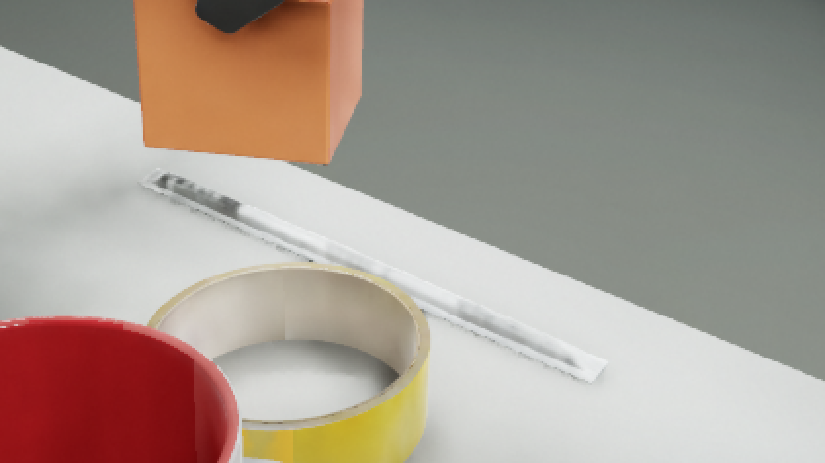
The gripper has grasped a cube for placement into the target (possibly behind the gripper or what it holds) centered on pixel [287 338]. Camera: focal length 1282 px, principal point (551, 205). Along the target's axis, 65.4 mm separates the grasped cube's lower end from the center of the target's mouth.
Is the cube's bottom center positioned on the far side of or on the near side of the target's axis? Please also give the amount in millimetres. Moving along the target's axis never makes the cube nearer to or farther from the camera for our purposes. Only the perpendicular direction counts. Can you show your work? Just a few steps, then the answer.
Bottom at (258, 120), target at (287, 338)
Gap along the axis ≈ 65.4 mm
Pushed straight in, it lands at (262, 305)
Its miss has a component of 34.1 px to the far side
Scale that way ≈ 1.81 px/mm
Offset = 34.1 / 1.81 = 18.8 mm
Answer: 18.8 mm to the far side
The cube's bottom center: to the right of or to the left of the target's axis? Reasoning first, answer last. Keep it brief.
Bottom at (258, 120), target at (287, 338)
Gap along the axis ≈ 65.4 mm
Pushed straight in, it lands at (262, 305)
Its miss has a component of 24.5 px left
Scale that way ≈ 3.26 px/mm
Offset = 24.5 / 3.26 = 7.5 mm
Answer: left
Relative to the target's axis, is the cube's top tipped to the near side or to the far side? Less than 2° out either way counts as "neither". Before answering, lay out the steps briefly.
Bottom at (258, 120)
20 mm back along its center line: (256, 57)
If it were straight, that would be at (257, 57)
The difference has a component of 0.4 px to the far side
At about 1.37 px/mm, that's 0.4 / 1.37 = 0.3 mm
Its top leans asin(0.3 / 20) = 1° that way, so its bottom points to the near side
Answer: neither
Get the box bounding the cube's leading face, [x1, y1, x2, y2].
[142, 79, 361, 167]
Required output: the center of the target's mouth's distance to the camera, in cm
40.5 cm
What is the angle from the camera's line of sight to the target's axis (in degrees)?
55
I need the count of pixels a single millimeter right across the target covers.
3.3
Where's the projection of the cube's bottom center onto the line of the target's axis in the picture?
(285, 149)
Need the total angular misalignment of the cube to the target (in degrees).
1
